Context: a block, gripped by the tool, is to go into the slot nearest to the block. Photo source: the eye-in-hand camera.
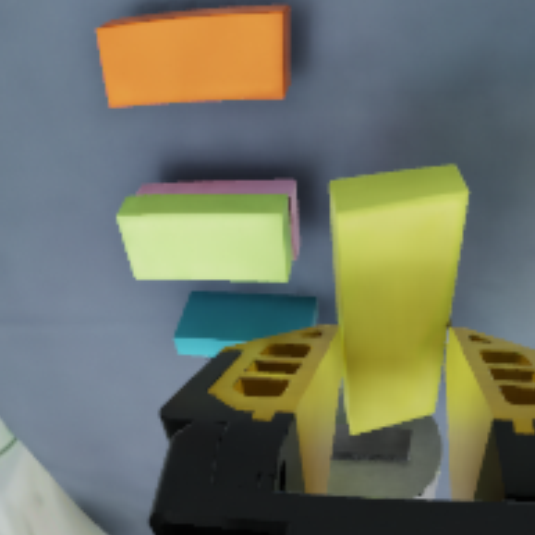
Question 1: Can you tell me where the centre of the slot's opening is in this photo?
(366, 444)
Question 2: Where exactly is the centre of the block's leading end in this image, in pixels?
(390, 410)
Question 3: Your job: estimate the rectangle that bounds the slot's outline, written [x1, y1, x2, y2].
[319, 423, 411, 461]
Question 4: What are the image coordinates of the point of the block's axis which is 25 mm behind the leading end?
(391, 368)
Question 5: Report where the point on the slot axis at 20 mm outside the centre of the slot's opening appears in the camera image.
(366, 413)
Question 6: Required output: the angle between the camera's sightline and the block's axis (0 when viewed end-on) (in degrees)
31
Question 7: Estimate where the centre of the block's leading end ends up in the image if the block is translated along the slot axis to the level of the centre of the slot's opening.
(387, 444)
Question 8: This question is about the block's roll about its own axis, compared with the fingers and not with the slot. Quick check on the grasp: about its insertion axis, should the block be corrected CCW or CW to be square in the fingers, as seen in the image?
CW
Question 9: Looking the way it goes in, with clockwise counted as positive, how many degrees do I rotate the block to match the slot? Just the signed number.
+19
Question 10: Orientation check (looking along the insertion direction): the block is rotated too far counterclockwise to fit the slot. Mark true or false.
True
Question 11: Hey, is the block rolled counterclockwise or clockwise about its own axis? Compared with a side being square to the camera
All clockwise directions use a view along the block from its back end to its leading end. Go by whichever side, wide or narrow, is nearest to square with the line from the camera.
counterclockwise
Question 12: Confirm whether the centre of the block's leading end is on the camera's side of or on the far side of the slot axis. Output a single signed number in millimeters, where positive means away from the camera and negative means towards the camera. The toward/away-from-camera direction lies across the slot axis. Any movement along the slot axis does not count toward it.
0
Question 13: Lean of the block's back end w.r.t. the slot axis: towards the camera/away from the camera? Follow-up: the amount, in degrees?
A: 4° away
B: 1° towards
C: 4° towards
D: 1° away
C
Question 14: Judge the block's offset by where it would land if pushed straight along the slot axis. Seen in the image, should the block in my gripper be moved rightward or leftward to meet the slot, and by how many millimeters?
Leftward, 8 mm
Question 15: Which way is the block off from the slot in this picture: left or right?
right
